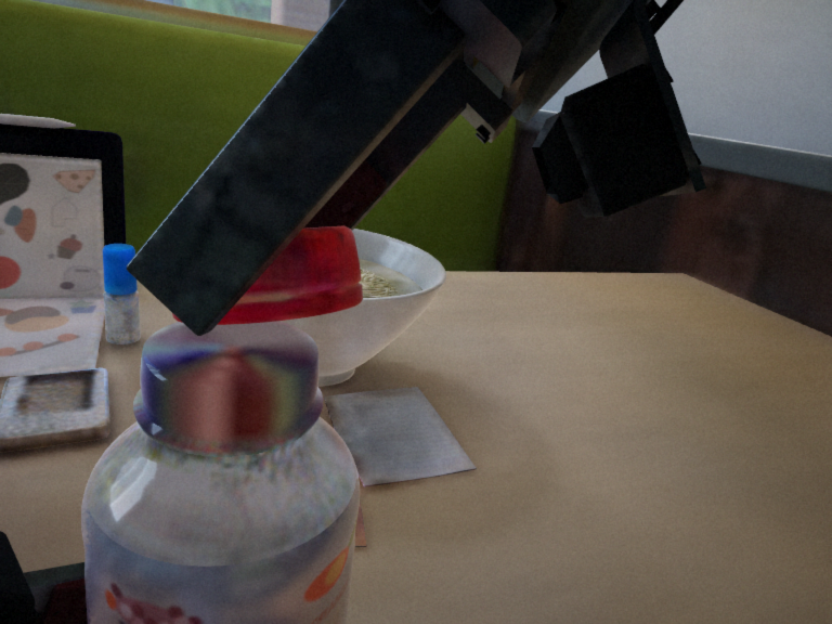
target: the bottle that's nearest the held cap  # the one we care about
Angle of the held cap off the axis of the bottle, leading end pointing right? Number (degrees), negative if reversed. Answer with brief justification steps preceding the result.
Leading end at (271, 307)
10 mm back along its center line: (267, 263)
If it were straight, that would be at (273, 265)
The difference has a component of 6.4 px left
At about 4.68 px/mm, that's 6.4 / 4.68 = 1.4 mm
Its top leans asin(1.4 / 10) = 8° that way, so its leading end points right
Answer: 8

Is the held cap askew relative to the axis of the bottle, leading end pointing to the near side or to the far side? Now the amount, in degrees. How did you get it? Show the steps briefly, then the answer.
If it were straight, the held cap would be seen about 68° from end-on
It's seen about 83° from end-on
Its top leans 83 - 68 = 15° to the far side, so its leading end points to the near side
Answer: near side, 15°

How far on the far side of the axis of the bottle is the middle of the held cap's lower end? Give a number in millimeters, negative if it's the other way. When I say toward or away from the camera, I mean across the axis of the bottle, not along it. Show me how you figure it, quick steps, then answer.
Leading end at (271, 307), bottle at (234, 346)
Gap along the axis ≈ 6.3 mm
Pushed straight on, it lands at (270, 333)
Its miss has a component of 14.1 px to the far side
Scale that way ≈ 1.92 px/mm
Offset = 14.1 / 1.92 = 7.3 mm
Answer: 7.3

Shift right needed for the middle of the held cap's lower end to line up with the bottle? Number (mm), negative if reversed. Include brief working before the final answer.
Leading end at (271, 307), bottle at (234, 346)
Gap along the axis ≈ 6.3 mm
Pushed straight on, it lands at (270, 333)
Its miss has a component of 35.4 px right
Scale that way ≈ 4.69 px/mm
Offset = 35.4 / 4.69 = 7.5 mm
Answer: -7.5

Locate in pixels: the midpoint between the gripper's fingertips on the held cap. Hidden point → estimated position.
(228, 282)

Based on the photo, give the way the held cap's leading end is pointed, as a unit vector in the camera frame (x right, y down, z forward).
[0.06, 0.99, 0.16]
